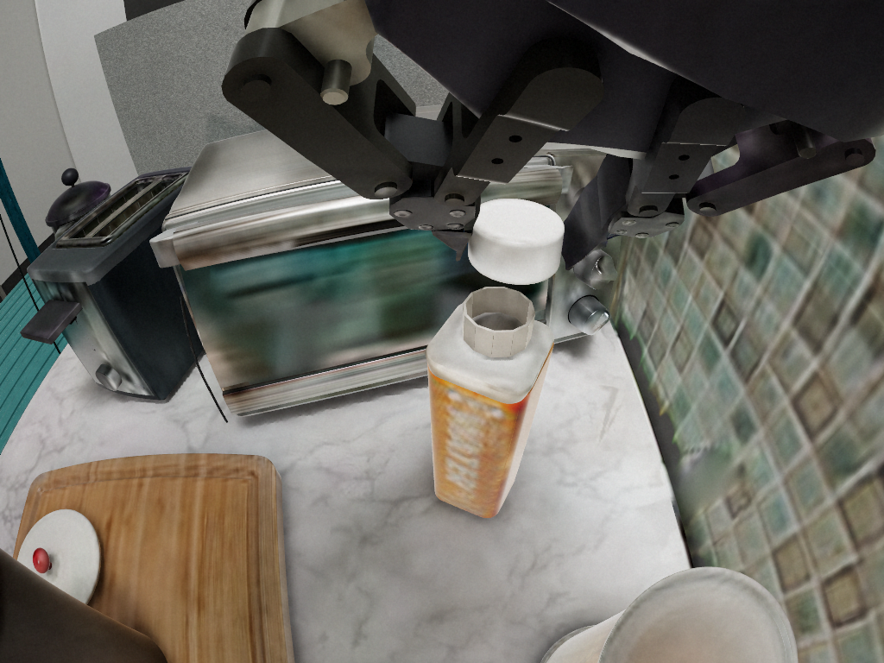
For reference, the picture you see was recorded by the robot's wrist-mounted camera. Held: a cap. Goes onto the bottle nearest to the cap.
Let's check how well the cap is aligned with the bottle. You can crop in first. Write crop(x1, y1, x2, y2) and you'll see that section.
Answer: crop(400, 170, 610, 380)
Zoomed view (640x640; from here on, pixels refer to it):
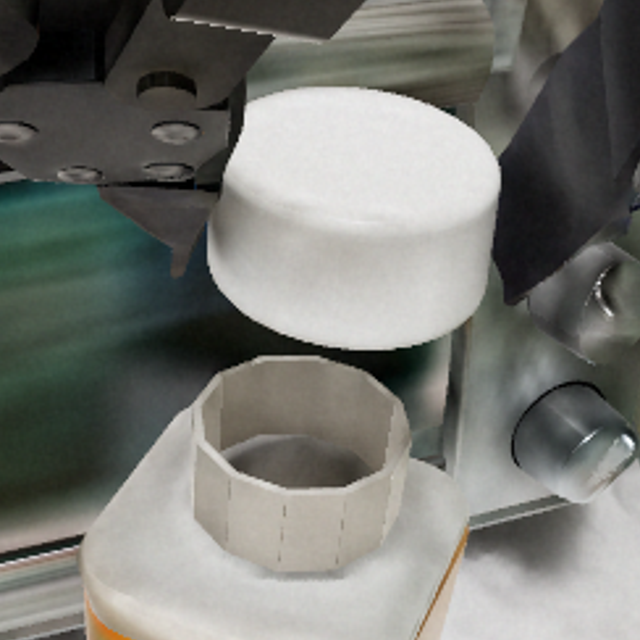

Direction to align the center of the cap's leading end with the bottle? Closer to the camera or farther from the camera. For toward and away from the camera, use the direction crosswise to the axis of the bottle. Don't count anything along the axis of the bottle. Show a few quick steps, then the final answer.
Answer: Leading end at (346, 269), bottle at (302, 421)
Gap along the axis ≈ 31.9 mm
Pushed straight on, it lands at (327, 431)
Its miss has a component of 7.2 px closer to the camera
Scale that way ≈ 3.85 px/mm
Offset = 7.2 / 3.85 = 1.9 mm
Answer: Farther

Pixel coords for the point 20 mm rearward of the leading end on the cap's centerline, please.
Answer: (360, 152)

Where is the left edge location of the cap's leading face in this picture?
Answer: (206, 252)

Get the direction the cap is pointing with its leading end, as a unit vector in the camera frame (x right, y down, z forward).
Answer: [0.00, 0.73, 0.69]

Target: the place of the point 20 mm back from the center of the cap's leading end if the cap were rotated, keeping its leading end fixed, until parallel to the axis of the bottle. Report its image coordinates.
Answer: (359, 151)
